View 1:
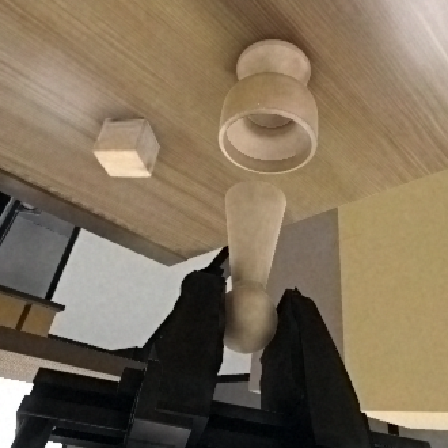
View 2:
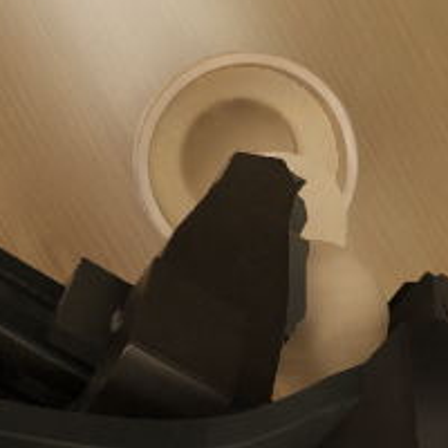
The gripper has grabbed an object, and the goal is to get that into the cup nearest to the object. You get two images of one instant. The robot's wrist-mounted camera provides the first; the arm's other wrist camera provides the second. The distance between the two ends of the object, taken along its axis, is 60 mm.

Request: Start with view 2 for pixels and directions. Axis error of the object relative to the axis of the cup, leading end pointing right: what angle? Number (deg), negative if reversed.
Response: 3.4

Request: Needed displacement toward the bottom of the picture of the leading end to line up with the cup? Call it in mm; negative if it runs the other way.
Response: -8

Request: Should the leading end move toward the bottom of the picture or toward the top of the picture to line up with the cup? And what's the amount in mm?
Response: Up, 8 mm

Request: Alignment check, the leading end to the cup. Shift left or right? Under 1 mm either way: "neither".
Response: neither

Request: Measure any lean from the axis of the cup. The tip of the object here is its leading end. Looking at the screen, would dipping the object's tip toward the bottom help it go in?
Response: Yes

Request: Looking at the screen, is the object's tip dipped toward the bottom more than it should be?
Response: No
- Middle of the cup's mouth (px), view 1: (266, 145)
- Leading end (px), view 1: (255, 200)
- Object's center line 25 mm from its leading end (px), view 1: (251, 252)
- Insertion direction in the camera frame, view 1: [0.10, -0.80, 0.59]
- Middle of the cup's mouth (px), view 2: (248, 163)
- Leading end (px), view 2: (276, 221)
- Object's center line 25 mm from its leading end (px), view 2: (290, 262)
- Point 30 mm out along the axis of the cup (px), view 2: (268, 175)
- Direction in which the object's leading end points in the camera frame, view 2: [-0.15, -0.09, 0.98]
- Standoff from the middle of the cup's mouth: 37 mm
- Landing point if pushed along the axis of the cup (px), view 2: (250, 199)
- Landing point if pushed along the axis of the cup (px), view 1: (262, 134)
